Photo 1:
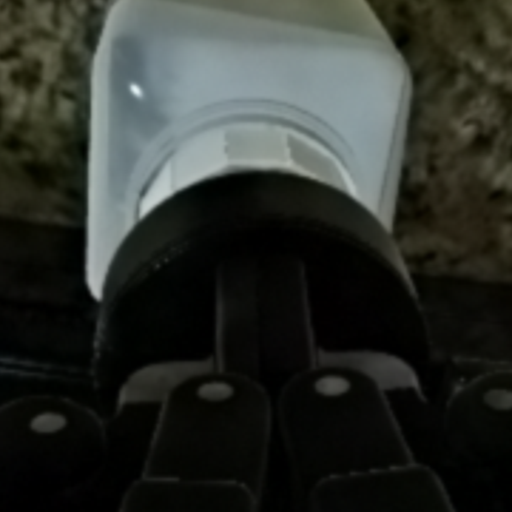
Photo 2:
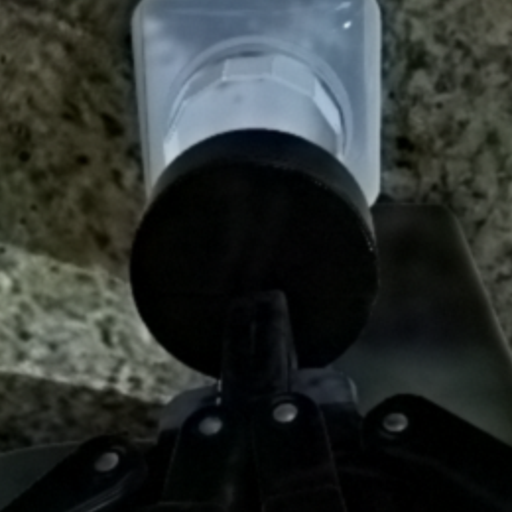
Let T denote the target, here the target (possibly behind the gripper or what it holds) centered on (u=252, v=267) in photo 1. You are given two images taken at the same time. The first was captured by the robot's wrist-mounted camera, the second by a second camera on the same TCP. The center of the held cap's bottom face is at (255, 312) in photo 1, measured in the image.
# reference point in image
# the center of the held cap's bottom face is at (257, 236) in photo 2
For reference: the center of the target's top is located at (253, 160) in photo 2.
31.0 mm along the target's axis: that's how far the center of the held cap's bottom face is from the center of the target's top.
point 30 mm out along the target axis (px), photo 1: (261, 344)
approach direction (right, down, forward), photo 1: [-0.03, -0.42, 0.91]
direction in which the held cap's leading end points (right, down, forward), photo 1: [-0.05, -0.42, 0.91]
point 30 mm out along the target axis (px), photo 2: (249, 206)
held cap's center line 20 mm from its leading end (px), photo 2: (252, 276)
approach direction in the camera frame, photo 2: [0.05, -0.35, 0.94]
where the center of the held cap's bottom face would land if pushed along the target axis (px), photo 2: (261, 184)
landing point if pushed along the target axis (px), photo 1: (247, 235)
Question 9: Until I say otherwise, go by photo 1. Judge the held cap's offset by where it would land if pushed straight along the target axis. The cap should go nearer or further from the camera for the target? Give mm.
Further, 7.5 mm.
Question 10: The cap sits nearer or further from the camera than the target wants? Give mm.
Nearer, 7.5 mm.
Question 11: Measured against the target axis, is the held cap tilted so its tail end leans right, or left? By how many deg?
right, 1°
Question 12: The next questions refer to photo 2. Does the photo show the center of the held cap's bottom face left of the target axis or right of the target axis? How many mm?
right, 2.5 mm
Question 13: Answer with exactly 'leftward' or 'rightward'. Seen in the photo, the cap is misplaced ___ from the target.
rightward
